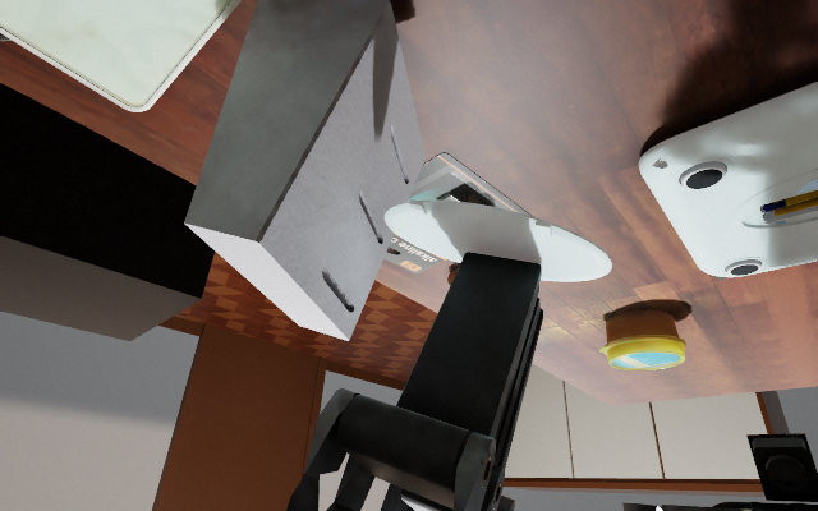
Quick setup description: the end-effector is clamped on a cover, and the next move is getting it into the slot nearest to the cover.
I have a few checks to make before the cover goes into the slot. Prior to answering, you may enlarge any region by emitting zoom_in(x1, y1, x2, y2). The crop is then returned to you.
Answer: zoom_in(330, 40, 700, 410)
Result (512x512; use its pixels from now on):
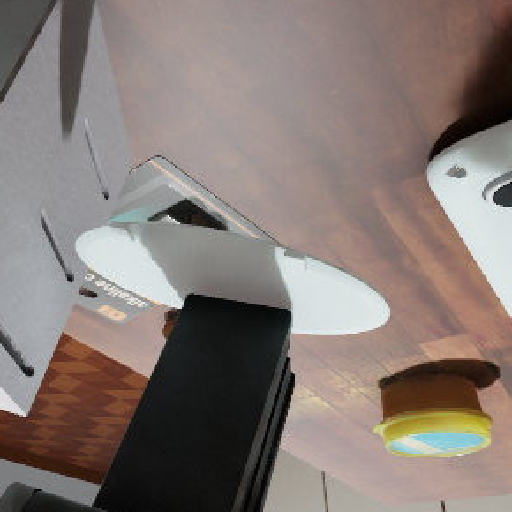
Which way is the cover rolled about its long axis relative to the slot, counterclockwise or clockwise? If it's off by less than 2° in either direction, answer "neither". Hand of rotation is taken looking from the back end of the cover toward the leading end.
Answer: neither
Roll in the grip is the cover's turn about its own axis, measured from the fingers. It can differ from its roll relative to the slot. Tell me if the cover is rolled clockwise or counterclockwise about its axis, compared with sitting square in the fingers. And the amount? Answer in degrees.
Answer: 9° counterclockwise
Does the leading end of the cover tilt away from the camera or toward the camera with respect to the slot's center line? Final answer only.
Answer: Away
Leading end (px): (78, 253)
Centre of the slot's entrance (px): (58, 250)
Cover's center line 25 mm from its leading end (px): (177, 272)
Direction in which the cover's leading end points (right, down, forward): [-0.89, -0.20, 0.41]
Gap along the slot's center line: 6.2 mm
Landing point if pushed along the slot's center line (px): (55, 248)
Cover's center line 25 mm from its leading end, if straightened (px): (179, 275)
